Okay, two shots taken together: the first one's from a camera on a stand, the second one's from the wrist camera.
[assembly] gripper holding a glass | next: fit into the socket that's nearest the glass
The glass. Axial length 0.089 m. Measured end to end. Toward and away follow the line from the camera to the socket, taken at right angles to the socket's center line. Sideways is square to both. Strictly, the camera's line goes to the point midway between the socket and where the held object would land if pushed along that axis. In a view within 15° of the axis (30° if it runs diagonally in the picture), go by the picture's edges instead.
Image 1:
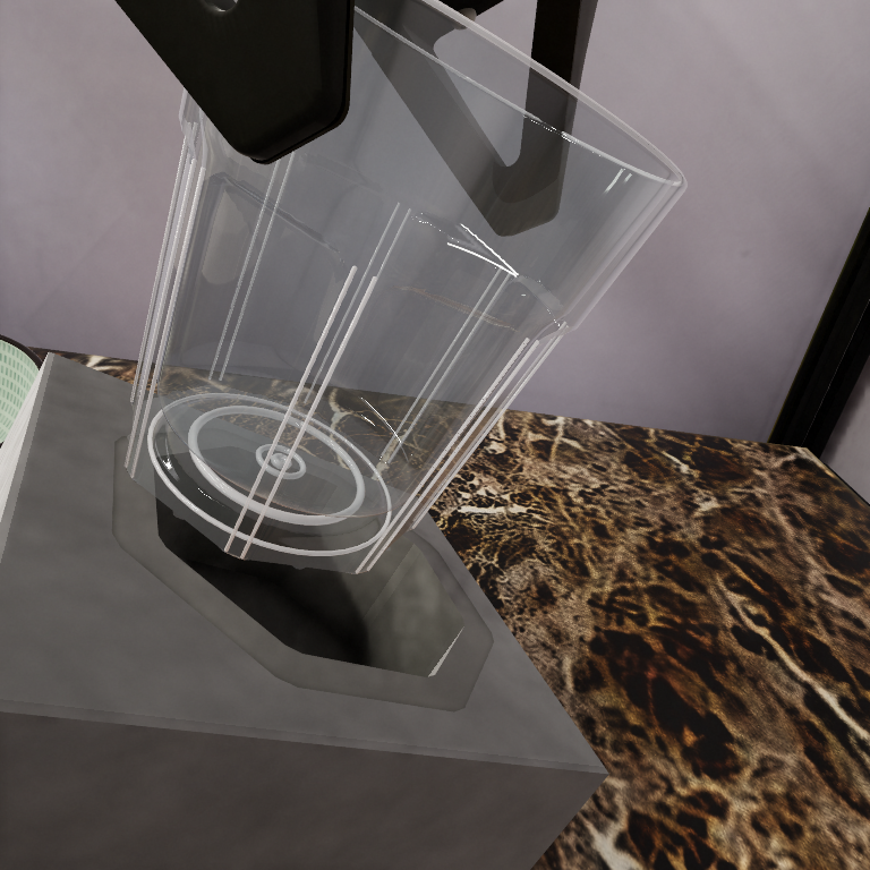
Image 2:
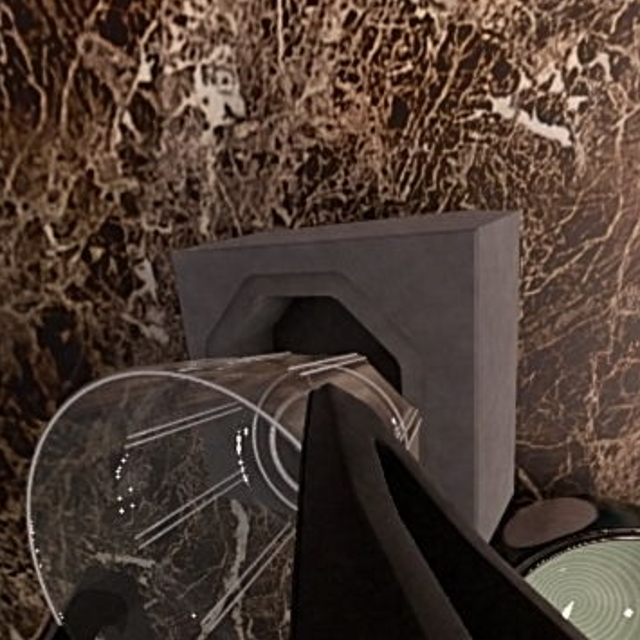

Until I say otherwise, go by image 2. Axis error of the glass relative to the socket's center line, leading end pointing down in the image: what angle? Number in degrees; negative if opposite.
1
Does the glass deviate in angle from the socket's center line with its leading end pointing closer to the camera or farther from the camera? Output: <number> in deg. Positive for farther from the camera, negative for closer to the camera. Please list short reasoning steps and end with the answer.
If it were straight, the glass would be seen about 39° from end-on
It's seen about 27° from end-on
Its back end leans 39 - 27 = 12° closer to the camera, so its leading end points farther from the camera
=> 12
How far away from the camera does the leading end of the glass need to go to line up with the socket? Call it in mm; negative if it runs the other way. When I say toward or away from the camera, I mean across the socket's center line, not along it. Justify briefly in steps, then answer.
Image 2: leading end at [326, 444], socket at [304, 397]
Image 1: leading end at [278, 467], socket at [318, 544]
Let g be the gap along the axis, d the offset away from image 2's camera, and s the offset downward in image 2
s ≈ 17.5 mm
In image 2 it looks 3.0 mm out along the axis: 0.61 g + 0.79 d - 0.06 s = 3.0
In image 1 it looks 9.7 mm out along the axis: 0.91 g + 0.4 d + 0.15 s = 9.7
Solving: g = 8.4 mm, d = -1.3 mm
=> 1.3
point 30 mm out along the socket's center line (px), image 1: [389, 433]
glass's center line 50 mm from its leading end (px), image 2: [260, 500]
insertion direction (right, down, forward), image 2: [0.58, -0.34, 0.74]
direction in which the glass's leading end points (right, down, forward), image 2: [0.45, -0.21, 0.87]
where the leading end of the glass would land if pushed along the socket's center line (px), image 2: [337, 435]
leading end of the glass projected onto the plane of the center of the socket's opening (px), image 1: [260, 497]
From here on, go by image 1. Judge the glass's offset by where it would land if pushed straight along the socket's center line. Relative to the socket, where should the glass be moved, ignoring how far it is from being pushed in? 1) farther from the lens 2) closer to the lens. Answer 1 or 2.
2
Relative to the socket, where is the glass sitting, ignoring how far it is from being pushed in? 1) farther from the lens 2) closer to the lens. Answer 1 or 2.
1
